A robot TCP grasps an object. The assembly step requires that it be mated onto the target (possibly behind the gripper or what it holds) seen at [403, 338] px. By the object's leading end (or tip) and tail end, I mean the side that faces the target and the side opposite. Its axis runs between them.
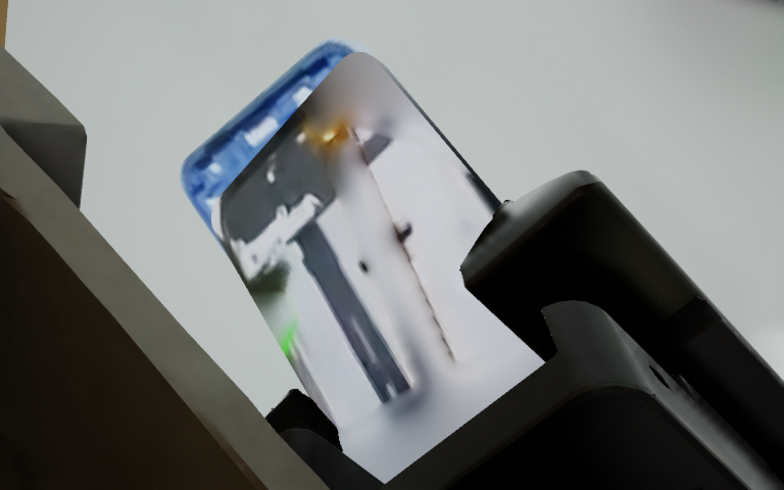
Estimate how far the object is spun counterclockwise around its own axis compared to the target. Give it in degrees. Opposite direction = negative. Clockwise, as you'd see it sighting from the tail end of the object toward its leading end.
9.3
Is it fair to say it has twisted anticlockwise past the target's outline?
Yes
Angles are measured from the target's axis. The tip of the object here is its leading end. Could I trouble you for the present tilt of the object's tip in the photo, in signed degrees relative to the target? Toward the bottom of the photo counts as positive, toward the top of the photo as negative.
+15.1°
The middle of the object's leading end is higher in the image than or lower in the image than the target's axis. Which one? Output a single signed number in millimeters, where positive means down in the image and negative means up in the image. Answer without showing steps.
-10.6
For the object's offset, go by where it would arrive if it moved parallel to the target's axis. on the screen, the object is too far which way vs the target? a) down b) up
b
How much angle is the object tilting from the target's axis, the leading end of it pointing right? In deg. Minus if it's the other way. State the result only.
6.1
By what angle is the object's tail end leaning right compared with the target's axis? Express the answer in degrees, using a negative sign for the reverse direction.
-6.1
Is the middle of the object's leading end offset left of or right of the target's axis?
right
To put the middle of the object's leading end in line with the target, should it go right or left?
left
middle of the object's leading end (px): (426, 337)
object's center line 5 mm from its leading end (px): (418, 339)
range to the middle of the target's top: 19.5 cm
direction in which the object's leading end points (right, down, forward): [0.44, 0.06, 0.89]
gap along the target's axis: 23.0 mm
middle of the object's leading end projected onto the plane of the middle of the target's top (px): (450, 310)
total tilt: 16.4°
